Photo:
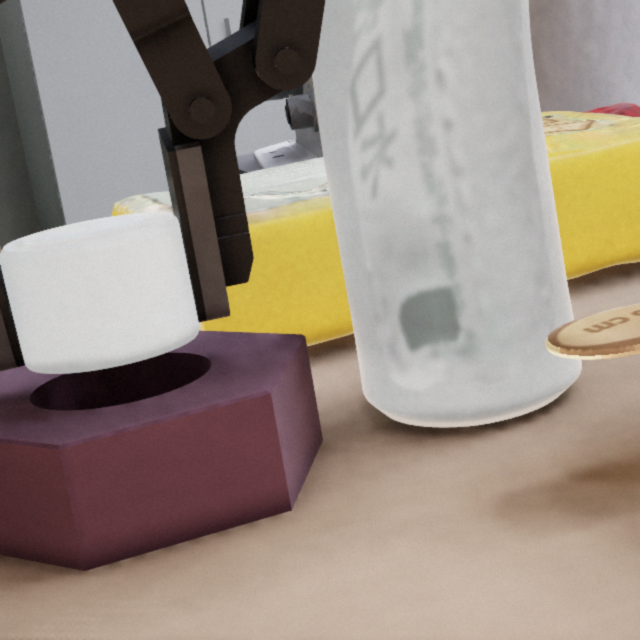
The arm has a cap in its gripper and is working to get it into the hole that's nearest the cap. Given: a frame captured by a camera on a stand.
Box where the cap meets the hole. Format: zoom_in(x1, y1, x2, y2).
zoom_in(0, 100, 330, 430)
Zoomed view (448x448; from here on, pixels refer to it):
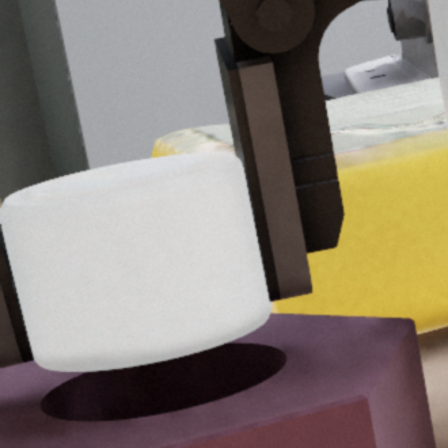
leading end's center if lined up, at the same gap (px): (154, 334)

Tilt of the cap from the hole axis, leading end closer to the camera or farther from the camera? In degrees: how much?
1.0° closer
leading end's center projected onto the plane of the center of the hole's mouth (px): (162, 383)
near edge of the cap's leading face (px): (158, 363)

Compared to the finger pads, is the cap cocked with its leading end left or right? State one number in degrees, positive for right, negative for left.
-1.8
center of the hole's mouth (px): (163, 380)
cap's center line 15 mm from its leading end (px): (133, 241)
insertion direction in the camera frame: [0.16, 0.96, 0.23]

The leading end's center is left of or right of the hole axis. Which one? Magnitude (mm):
0 mm
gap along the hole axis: 7 mm
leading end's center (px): (153, 336)
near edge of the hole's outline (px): (170, 412)
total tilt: 1.1°
